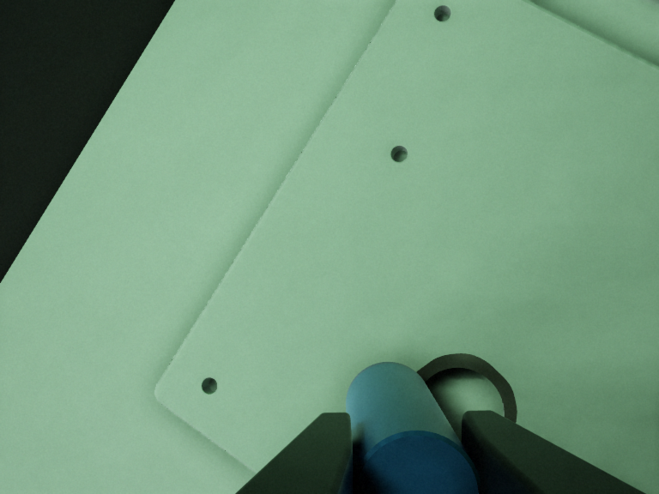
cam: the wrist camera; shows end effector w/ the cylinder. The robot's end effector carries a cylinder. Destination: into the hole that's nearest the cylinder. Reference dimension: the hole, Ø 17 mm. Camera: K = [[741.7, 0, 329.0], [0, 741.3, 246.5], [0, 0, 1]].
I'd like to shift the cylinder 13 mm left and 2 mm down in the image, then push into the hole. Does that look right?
No. That move goes the wrong way. Swing the cylinder's tail end 10° left and 7° up in the image, pivoting on its leading end. Shift the cylinder 13 mm right and 2 mm down in the image. Then guide it straight in.
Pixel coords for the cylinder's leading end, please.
(388, 403)
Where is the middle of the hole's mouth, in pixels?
(458, 412)
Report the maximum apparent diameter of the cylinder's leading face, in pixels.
85
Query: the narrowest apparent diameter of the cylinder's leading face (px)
84
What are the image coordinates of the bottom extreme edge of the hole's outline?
(459, 458)
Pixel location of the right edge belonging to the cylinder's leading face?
(430, 402)
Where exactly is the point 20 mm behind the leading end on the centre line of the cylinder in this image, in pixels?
(396, 431)
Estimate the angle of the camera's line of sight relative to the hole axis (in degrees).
7
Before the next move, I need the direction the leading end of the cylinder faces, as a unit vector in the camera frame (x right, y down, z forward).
[0.01, -0.01, 1.00]
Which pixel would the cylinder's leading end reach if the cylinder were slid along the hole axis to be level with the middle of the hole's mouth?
(391, 400)
